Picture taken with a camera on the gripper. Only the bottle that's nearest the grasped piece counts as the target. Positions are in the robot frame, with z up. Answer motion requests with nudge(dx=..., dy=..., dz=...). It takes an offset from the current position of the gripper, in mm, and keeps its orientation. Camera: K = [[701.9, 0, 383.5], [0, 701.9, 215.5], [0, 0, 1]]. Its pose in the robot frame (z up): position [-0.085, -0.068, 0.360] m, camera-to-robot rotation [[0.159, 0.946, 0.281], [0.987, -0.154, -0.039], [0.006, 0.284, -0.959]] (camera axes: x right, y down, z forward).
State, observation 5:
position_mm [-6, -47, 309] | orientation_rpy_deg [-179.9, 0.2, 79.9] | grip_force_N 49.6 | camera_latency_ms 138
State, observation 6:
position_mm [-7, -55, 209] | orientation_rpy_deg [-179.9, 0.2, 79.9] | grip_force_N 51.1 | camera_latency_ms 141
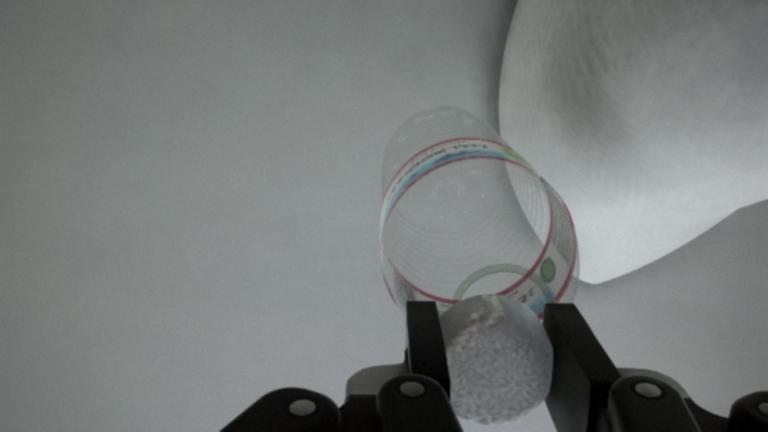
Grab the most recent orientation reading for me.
[-179.9, 0.2, 79.9]
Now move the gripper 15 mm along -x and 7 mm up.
nudge(dx=-15, dy=0, dz=7)
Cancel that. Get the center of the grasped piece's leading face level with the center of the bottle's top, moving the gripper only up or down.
nudge(dx=0, dy=0, dz=-10)
